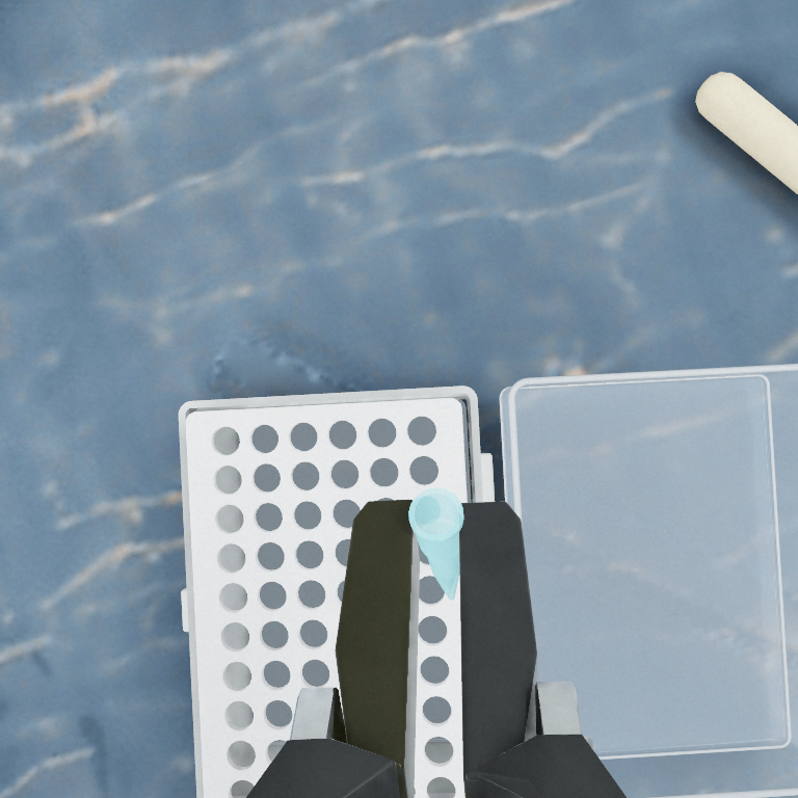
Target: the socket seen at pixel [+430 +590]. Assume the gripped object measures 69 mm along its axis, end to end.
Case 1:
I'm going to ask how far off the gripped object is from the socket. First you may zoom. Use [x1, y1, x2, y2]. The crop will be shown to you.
[370, 560, 510, 700]
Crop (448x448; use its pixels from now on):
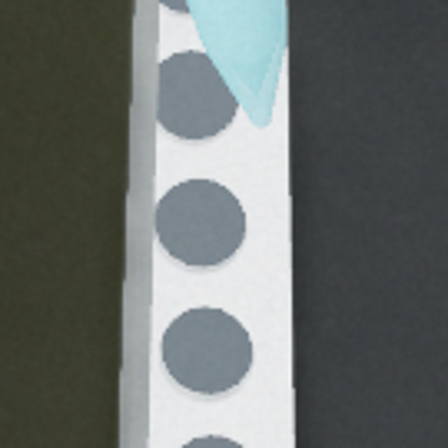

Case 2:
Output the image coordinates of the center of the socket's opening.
[192, 98]

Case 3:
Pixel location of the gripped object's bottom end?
[260, 118]

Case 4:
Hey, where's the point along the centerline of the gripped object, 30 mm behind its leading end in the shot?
[243, 24]

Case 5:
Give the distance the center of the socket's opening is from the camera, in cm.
22.2 cm

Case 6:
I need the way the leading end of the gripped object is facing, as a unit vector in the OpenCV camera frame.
[0.10, 0.43, 0.90]

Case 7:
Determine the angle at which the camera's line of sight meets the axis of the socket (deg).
13°

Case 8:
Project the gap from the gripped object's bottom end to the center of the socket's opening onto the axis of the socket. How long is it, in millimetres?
Can't tell exactly from nearly end-on: roughly 0 to 21 mm. A look from the side would help.

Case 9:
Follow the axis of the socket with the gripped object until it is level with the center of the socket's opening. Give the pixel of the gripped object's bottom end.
[264, 81]

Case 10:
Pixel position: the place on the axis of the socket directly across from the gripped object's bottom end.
[184, 136]

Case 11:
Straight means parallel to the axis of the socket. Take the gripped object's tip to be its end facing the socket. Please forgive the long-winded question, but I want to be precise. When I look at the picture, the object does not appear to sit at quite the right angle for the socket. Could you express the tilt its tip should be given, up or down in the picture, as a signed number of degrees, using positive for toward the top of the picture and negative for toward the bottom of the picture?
+24°

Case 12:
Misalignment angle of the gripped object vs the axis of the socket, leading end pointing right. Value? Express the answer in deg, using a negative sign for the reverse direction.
1

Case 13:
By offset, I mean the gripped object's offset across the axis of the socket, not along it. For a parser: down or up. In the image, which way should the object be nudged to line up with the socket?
down

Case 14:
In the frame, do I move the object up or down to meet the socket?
down
